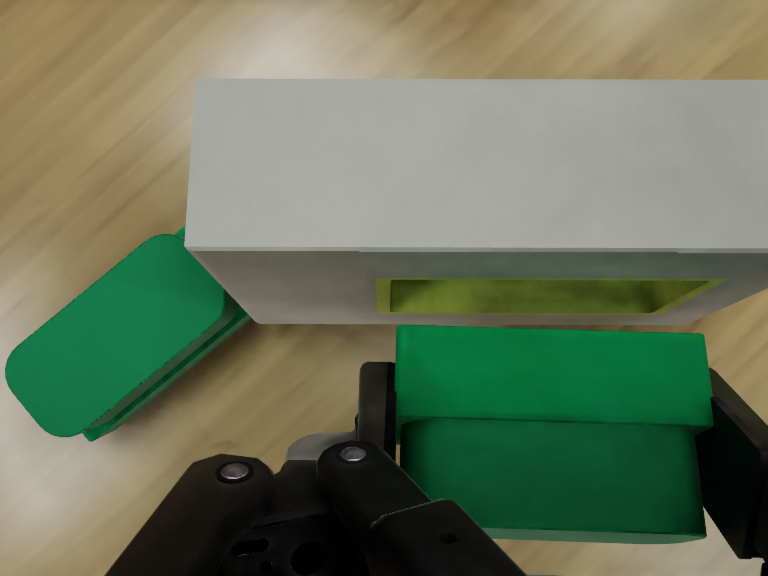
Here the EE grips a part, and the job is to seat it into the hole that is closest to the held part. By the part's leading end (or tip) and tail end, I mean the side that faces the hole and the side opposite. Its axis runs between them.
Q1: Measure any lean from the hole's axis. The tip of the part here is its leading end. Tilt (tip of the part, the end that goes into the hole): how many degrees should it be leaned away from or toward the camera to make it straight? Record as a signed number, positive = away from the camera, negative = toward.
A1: -10°
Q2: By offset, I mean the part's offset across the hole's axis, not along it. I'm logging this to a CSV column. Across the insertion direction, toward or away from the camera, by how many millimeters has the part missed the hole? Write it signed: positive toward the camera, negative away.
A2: 5
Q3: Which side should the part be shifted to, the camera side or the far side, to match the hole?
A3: The far side, 5 mm.
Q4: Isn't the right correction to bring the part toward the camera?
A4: No
